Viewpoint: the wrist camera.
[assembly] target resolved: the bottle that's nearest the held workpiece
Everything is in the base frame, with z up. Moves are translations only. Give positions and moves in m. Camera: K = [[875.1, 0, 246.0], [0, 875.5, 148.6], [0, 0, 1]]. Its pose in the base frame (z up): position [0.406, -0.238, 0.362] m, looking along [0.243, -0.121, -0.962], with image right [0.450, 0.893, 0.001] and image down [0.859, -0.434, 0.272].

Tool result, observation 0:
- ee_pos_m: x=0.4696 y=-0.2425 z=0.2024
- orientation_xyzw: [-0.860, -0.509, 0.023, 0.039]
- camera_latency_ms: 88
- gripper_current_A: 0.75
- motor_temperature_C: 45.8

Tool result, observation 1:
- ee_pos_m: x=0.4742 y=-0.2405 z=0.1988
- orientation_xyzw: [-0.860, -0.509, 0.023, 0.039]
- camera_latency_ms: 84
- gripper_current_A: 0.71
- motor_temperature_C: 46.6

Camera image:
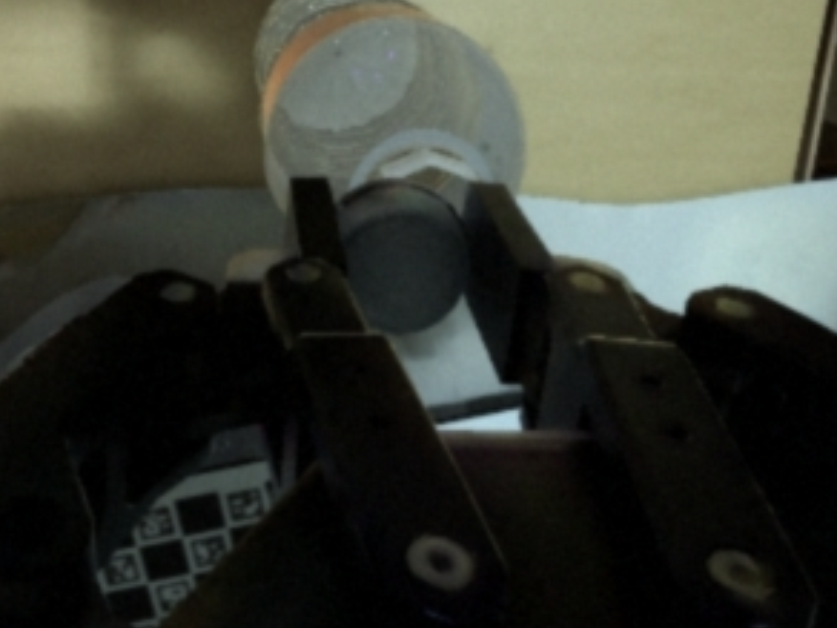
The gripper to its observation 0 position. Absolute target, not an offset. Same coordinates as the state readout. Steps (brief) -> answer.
Now at x=0.4742 y=-0.2405 z=0.1988
Move by x=-0.0046 y=-0.0020 z=0.0036
x: 0.4742 - 0.0046 = 0.4696
y: -0.2405 - 0.0020 = -0.2425
z: 0.1988 + 0.0036 = 0.2024
Answer: x=0.4696 y=-0.2425 z=0.2024
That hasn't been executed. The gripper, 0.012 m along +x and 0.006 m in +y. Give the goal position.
x=0.4862 y=-0.2345 z=0.1988
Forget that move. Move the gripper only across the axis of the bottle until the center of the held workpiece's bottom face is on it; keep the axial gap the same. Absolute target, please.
x=0.4730 y=-0.2307 z=0.1988
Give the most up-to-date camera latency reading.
84 ms
